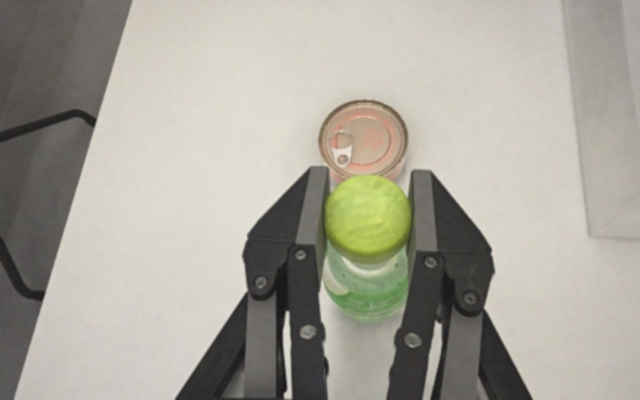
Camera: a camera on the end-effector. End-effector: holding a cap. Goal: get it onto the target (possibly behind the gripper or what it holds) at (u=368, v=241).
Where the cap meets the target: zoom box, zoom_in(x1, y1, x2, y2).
zoom_in(290, 160, 450, 320)
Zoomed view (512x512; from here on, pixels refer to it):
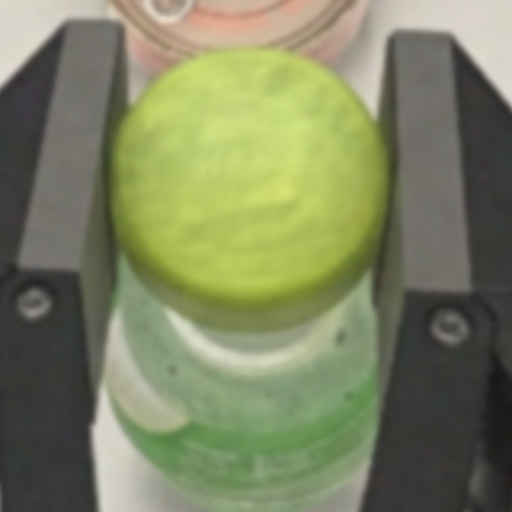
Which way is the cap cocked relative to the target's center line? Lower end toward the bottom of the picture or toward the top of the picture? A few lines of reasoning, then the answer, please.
Lower end at [248, 203]
10 mm back along its center line: [247, 171]
If it were straight, that would be at [246, 179]
The difference has a component of 7.5 px toward the top of the picture
At about 8.99 px/mm, that's 7.5 / 8.99 = 0.8 mm
Its back end leans asin(0.8 / 10) = 5° that way, so its lower end points toward the bottom of the picture
Answer: Down
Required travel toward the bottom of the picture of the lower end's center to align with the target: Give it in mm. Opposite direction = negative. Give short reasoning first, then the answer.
Lower end at [248, 203], target at [252, 259]
Gap along the axis ≈ 55.9 mm
Pushed straight on, it lands at [254, 298]
Its miss has a component of 39.0 px toward the bottom of the picture
Scale that way ≈ 6.45 px/mm
Offset = 39.0 / 6.45 = 6.0 mm
Answer: -6.0
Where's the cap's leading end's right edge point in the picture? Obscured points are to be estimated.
[386, 199]
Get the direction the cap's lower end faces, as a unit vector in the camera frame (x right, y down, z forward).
[0.11, 0.39, 0.91]
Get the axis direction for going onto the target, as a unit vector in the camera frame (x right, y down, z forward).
[0.12, 0.31, 0.94]
